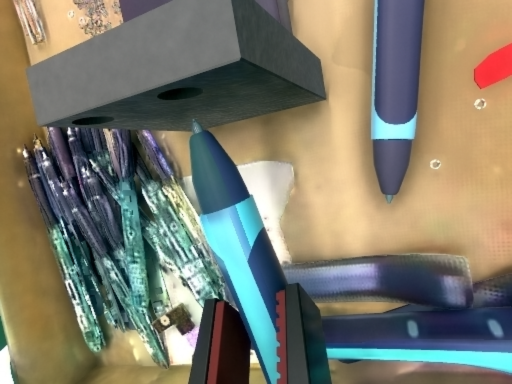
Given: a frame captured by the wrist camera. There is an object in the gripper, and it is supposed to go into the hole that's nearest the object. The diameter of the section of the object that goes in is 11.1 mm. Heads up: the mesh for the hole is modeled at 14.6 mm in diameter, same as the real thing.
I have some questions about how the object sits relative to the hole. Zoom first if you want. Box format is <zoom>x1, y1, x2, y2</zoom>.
<zoom>50, 40, 260, 250</zoom>
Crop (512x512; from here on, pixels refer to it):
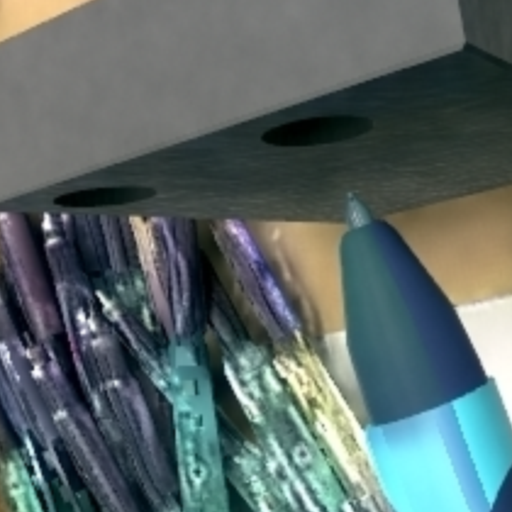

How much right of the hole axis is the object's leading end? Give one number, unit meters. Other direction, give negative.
0.003

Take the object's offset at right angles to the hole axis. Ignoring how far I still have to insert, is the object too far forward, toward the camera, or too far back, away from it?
It's too far back.

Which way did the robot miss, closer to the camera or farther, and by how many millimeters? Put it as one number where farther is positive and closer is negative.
+7 mm

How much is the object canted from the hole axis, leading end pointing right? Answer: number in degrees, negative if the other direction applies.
-10
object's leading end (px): (349, 193)
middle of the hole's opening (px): (318, 131)
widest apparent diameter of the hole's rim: 114 px
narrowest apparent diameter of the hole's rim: 28 px
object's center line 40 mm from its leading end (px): (446, 458)
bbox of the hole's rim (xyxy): [261, 115, 374, 146]
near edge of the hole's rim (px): (315, 117)
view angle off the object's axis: 81°
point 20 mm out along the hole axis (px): (347, 283)
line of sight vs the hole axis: 77°
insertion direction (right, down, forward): [-0.17, -0.98, -0.08]
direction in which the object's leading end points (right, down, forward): [-0.33, -0.94, -0.11]
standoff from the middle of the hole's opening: 0.007 m
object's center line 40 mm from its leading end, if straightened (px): (401, 471)
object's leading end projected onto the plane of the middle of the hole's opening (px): (340, 140)
